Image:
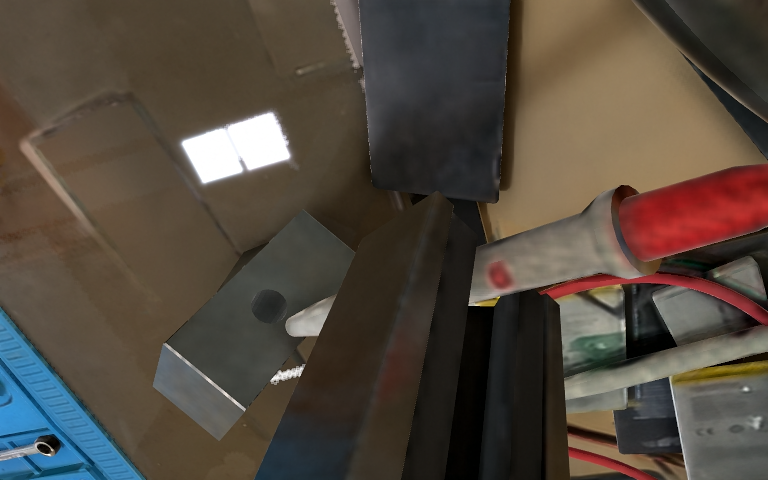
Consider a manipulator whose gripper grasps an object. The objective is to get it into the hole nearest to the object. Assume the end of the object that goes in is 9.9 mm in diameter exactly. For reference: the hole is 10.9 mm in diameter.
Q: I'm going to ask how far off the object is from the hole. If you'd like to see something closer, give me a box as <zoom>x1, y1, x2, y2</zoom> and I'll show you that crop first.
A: <zoom>240, 260, 370, 390</zoom>
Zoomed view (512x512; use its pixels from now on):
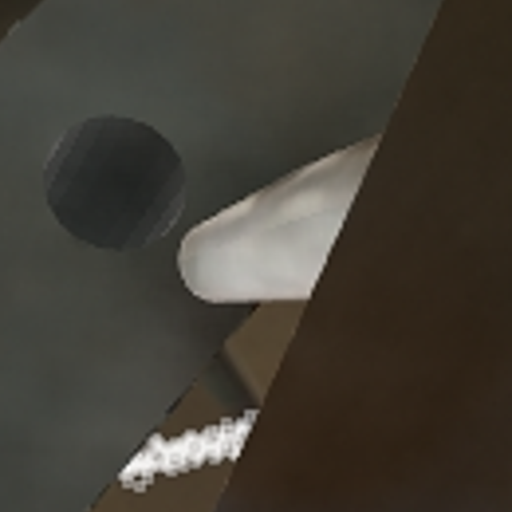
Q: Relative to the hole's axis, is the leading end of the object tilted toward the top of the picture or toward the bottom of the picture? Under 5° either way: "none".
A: up
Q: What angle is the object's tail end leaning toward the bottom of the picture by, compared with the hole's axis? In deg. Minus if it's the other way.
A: +10
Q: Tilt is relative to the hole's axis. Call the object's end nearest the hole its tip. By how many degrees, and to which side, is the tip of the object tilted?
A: 14° to the left
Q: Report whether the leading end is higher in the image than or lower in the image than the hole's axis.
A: lower
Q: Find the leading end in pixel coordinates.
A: (214, 261)
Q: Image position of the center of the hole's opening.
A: (115, 182)
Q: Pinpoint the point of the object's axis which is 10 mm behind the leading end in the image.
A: (281, 242)
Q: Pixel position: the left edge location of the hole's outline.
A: (43, 169)
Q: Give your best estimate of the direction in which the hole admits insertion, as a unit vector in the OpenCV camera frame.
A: [-0.40, 0.48, 0.78]
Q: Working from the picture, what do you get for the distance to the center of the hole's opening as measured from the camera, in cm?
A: 16.7 cm
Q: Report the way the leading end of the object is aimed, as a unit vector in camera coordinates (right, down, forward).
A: [-0.61, 0.26, 0.75]
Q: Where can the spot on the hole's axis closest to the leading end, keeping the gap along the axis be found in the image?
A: (122, 170)
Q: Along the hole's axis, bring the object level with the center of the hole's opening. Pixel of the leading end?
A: (206, 271)
